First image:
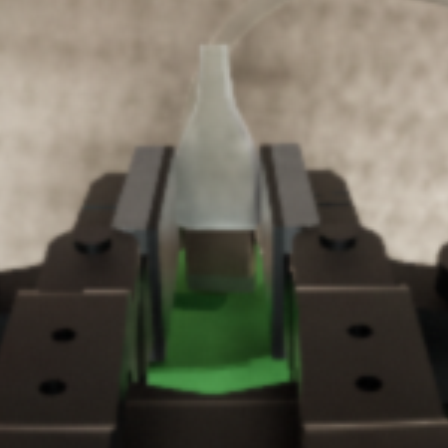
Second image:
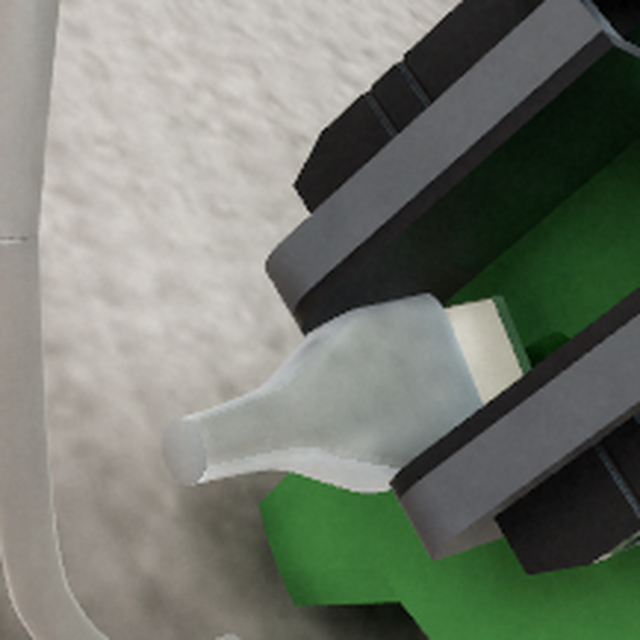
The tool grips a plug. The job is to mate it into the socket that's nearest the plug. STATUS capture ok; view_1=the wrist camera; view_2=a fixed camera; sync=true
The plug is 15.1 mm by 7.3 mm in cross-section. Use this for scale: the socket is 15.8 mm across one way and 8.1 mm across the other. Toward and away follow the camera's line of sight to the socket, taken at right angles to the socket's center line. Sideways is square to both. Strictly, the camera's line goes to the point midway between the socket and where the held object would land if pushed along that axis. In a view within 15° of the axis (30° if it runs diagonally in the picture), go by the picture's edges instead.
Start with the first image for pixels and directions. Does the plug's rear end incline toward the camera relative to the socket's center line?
no

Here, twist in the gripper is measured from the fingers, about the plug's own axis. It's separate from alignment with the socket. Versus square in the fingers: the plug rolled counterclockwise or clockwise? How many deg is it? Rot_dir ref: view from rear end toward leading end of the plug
14° clockwise

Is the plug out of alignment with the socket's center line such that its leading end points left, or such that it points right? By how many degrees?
0°

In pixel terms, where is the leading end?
[221, 289]

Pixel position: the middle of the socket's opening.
[181, 301]

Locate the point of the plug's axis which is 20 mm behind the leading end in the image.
[218, 181]

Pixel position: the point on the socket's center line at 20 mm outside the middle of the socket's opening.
[177, 194]

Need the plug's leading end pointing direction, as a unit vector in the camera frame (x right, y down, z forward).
[0.03, 1.00, 0.03]

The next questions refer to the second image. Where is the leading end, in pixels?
[515, 357]

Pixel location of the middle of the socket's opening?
[568, 417]

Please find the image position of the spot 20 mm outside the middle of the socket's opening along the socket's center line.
[452, 457]

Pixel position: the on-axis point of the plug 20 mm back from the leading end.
[389, 393]

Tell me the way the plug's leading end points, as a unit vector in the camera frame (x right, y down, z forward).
[0.60, 0.00, 0.80]

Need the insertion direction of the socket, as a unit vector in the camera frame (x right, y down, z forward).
[0.59, 0.02, 0.81]

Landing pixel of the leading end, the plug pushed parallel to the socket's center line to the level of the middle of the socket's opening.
[526, 354]

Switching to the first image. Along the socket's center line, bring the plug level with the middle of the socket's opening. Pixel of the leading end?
[222, 300]

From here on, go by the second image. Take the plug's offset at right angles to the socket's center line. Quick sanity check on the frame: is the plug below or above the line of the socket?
Above
